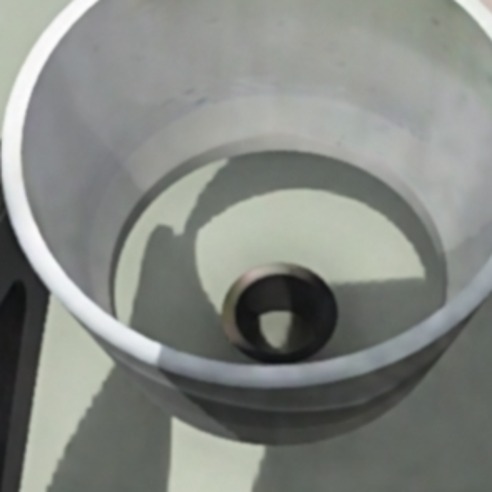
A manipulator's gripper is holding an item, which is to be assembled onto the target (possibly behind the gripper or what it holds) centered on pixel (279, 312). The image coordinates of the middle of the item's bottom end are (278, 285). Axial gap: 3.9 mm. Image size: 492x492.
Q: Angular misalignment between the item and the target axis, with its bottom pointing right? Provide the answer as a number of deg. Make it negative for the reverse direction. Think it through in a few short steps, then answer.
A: Bottom at (278, 285)
50 mm back along its center line: (273, 158)
If it were straight, that would be at (277, 186)
The difference has a component of 3.6 px left
At about 9.66 px/mm, that's 3.6 / 9.66 = 0.4 mm
Its rear end leans asin(0.4 / 50) = 0° that way
Answer: 0
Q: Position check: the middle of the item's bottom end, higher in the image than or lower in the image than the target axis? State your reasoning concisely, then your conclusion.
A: Bottom at (278, 285), target at (279, 312)
Gap along the axis ≈ 3.9 mm
Pushed straight on, it lands at (278, 290)
Its miss has a component of 22.3 px up in the image
Scale that way ≈ 5.7 px/mm
Offset = 22.3 / 5.7 = 3.9 mm
Answer: Higher
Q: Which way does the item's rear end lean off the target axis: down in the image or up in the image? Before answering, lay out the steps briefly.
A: Bottom at (278, 285)
50 mm back along its center line: (273, 158)
If it were straight, that would be at (277, 186)
The difference has a component of 29.1 px up in the image
At about 8.46 px/mm, that's 29.1 / 8.46 = 3.4 mm
Its rear end leans asin(3.4 / 50) = 4° that way, so its bottom points down in the image
Answer: Up
